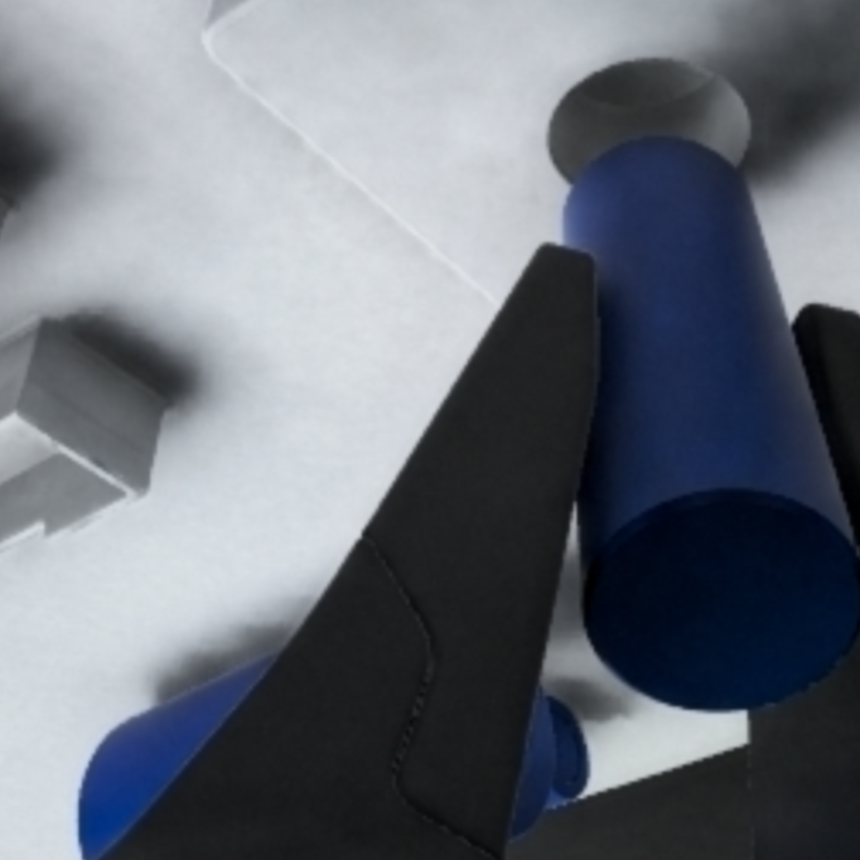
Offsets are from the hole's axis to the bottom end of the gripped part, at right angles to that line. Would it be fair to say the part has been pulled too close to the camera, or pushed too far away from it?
pushed
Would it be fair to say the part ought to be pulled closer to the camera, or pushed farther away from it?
pulled
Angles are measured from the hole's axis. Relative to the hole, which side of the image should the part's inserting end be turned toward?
Right
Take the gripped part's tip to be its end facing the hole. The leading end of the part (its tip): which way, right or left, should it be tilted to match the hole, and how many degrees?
Right, 2°
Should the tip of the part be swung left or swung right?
It should be swung right.
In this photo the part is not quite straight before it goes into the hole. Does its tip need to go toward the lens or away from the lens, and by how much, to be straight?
Toward the lens, 18°
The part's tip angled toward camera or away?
away
